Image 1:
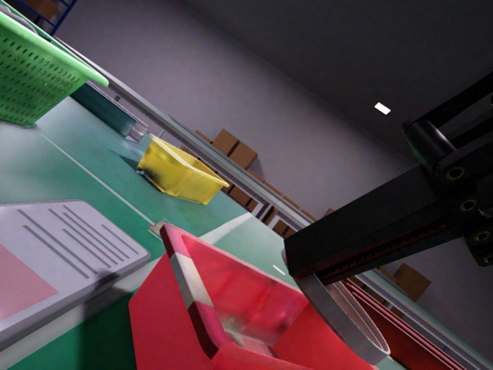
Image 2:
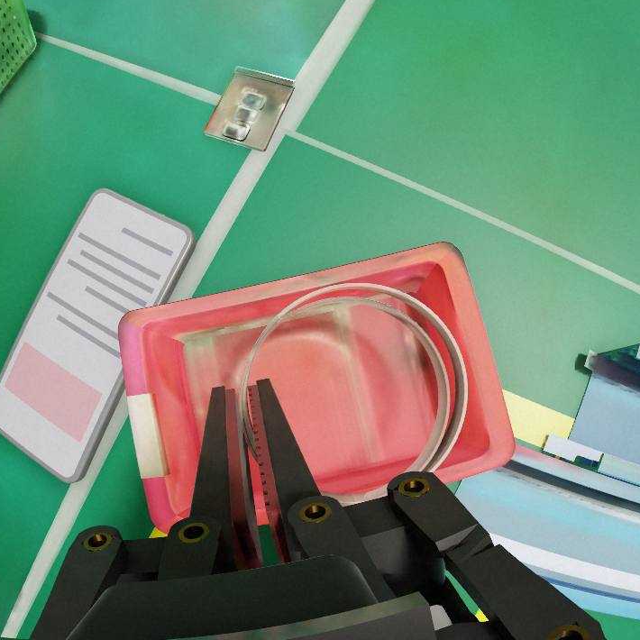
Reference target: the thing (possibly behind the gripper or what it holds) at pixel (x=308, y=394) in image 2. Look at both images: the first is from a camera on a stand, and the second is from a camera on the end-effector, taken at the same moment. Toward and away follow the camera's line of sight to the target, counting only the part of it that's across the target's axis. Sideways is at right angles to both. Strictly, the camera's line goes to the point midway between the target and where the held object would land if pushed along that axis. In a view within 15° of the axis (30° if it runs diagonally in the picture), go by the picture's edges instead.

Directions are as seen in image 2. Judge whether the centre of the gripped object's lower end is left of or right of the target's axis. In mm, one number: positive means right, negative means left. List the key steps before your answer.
Leading end at (346, 398), target at (308, 394)
Gap along the axis ≈ 15.7 mm
Pushed straight in, it lands at (346, 398)
Its miss has a component of 37.8 px right
Scale that way ≈ 2.57 px/mm
Offset = 37.8 / 2.57 = 14.7 mm
So: +14.7
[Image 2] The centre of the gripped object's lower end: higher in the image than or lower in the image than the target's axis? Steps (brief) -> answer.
Leading end at (346, 398), target at (308, 394)
Gap along the axis ≈ 15.7 mm
Pushed straight in, it lands at (346, 398)
Its miss has a component of 3.4 px down in the image
Scale that way ≈ 2.52 px/mm
Offset = 3.4 / 2.52 = 1.3 mm
So: lower
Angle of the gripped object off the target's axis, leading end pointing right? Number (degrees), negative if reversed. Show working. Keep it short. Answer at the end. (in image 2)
Leading end at (346, 398)
10 mm back along its center line: (351, 401)
If it were straight, that would be at (346, 398)
The difference has a component of 4.7 px right
At about 2.96 px/mm, that's 4.7 / 2.96 = 1.6 mm
Its tail end leans asin(1.6 / 10) = 9° that way, so its leading end points left
So: -9
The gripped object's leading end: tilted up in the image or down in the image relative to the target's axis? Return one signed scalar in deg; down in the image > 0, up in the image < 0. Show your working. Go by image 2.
Leading end at (346, 398)
10 mm back along its center line: (351, 401)
If it were straight, that would be at (346, 398)
The difference has a component of 3.2 px down in the image
At about 2.89 px/mm, that's 3.2 / 2.89 = 1.1 mm
Its tail end leans asin(1.1 / 10) = 6° that way, so its leading end points up in the image
So: -6
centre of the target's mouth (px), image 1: (286, 312)
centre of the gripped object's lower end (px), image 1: (322, 303)
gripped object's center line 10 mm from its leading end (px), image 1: (335, 292)
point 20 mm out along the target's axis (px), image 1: (307, 284)
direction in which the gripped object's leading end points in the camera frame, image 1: [-0.74, 0.67, 0.10]
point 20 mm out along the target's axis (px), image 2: (304, 394)
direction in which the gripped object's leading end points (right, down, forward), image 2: [-0.12, 0.26, 0.96]
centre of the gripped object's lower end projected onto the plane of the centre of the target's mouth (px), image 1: (305, 324)
